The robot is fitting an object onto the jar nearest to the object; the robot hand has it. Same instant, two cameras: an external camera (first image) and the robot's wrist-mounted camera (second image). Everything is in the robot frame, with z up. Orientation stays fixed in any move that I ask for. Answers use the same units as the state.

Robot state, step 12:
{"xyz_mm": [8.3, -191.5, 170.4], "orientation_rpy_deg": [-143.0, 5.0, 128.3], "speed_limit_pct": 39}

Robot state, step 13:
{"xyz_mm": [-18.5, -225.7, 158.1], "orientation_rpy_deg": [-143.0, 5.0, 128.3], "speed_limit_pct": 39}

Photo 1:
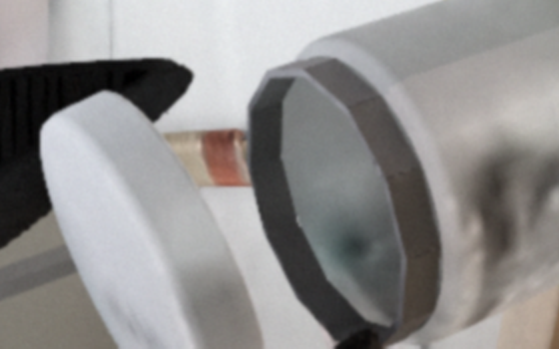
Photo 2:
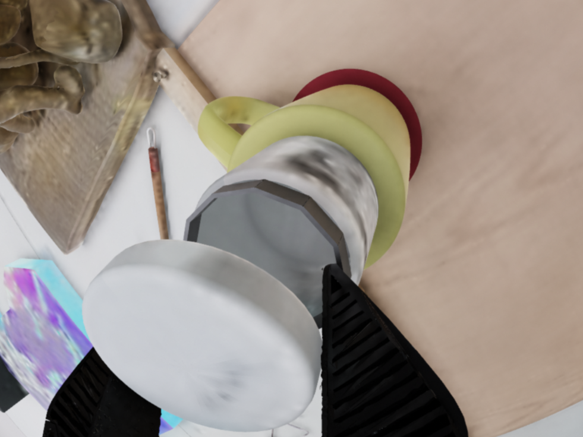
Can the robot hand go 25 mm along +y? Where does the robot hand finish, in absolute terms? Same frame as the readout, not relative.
[-18.5, -200.7, 158.1]
